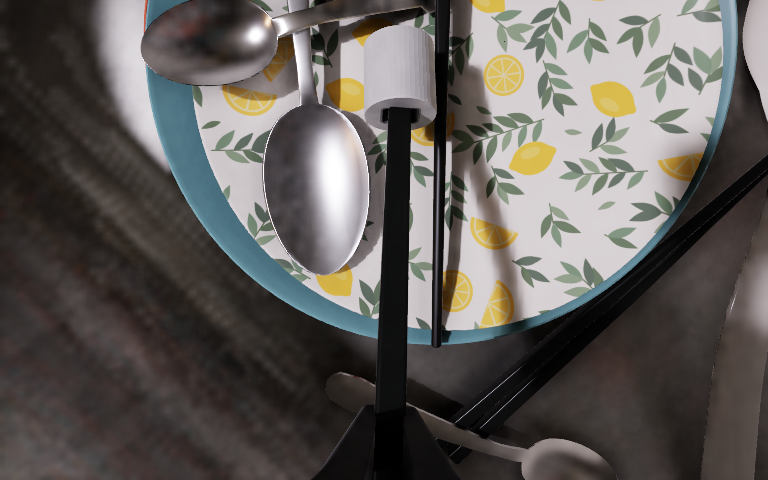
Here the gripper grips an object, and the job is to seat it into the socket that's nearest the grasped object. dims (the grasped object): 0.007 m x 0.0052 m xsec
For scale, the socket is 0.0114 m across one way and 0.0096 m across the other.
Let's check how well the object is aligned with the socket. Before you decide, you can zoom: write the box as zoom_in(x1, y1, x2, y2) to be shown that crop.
zoom_in(300, 80, 450, 230)
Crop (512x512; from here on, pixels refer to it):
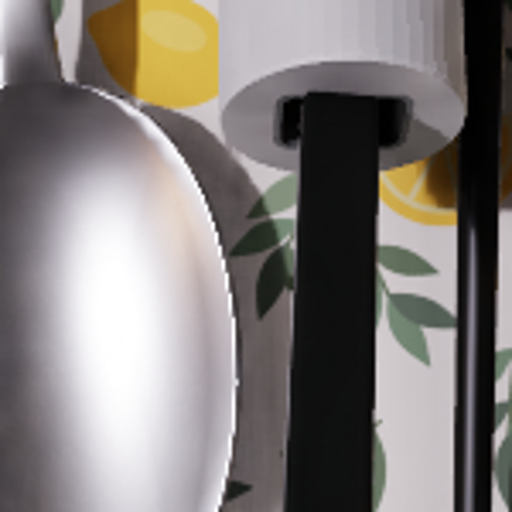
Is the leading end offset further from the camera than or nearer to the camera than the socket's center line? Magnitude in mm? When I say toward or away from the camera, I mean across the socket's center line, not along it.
4 mm nearer
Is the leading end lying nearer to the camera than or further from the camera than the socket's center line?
nearer
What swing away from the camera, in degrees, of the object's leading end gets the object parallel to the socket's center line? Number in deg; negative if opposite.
-14
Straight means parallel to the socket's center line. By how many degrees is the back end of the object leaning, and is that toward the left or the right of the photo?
3°, toward the left.
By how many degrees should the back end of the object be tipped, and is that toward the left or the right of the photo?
3°, toward the right.
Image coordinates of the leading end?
(339, 108)
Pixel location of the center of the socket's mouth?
(342, 122)
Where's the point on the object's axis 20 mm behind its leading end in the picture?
(333, 291)
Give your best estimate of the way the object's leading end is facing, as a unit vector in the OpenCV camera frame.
[0.04, -0.90, 0.43]
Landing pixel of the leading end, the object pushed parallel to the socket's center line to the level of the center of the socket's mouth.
(339, 100)
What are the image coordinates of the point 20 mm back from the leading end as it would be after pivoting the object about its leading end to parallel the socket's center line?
(345, 317)
